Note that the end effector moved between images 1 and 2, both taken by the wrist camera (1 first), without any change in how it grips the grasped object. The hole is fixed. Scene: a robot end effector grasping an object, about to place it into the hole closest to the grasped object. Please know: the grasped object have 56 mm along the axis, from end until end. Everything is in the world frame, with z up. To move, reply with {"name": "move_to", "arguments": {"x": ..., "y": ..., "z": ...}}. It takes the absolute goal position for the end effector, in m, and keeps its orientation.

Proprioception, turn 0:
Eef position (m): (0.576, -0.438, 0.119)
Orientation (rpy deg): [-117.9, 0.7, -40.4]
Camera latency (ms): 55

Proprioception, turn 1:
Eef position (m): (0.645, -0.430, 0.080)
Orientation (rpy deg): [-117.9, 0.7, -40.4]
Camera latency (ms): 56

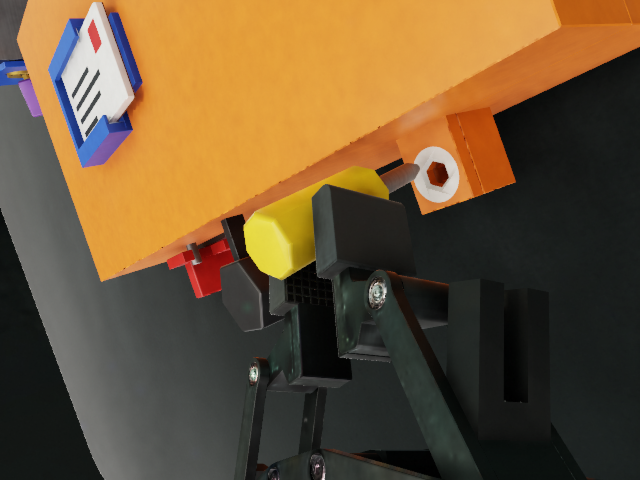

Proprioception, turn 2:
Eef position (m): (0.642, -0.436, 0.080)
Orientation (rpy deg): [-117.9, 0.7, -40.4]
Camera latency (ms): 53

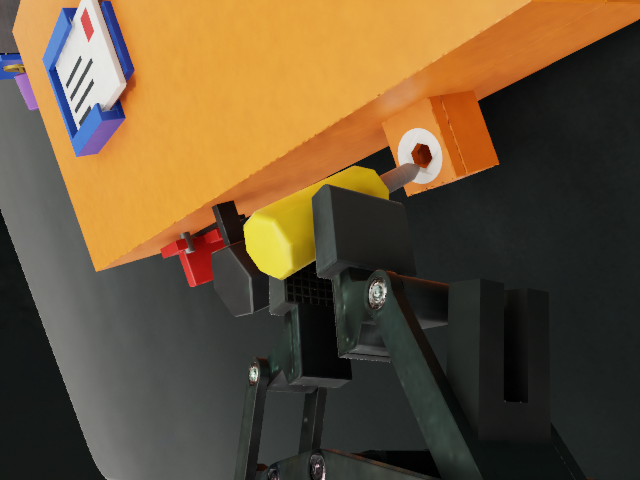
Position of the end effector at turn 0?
(0.576, -0.438, 0.119)

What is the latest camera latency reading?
53 ms

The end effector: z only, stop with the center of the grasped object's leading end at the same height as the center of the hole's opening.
{"name": "move_to", "arguments": {"x": 0.642, "y": -0.436, "z": 0.078}}
